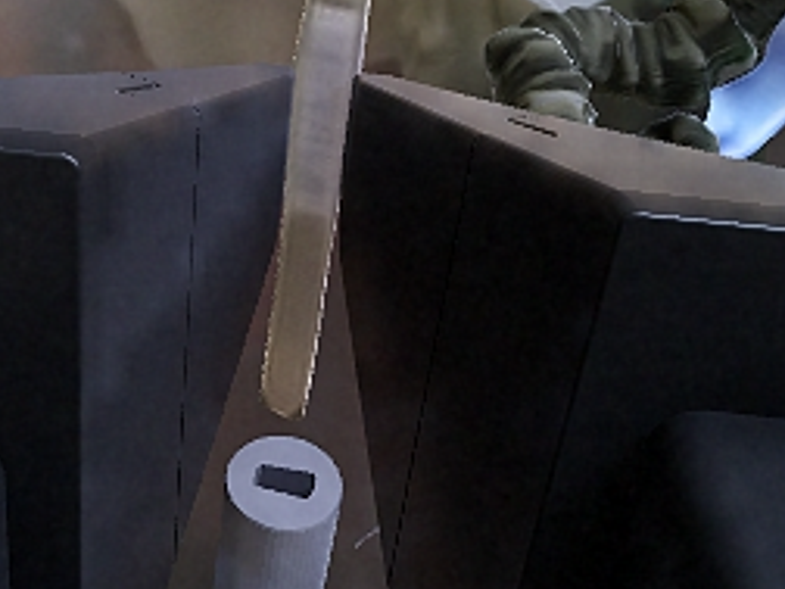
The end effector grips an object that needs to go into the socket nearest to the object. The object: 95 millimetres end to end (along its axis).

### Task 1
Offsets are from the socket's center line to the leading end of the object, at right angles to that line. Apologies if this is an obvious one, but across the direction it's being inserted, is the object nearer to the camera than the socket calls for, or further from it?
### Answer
nearer
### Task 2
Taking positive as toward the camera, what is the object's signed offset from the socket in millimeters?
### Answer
+4.0 mm
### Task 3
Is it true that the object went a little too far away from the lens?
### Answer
No
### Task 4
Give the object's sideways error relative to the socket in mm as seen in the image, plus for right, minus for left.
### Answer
-1.6 mm
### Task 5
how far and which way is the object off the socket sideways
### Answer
1.6 mm left
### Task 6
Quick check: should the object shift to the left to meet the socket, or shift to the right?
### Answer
It should shift to the right.
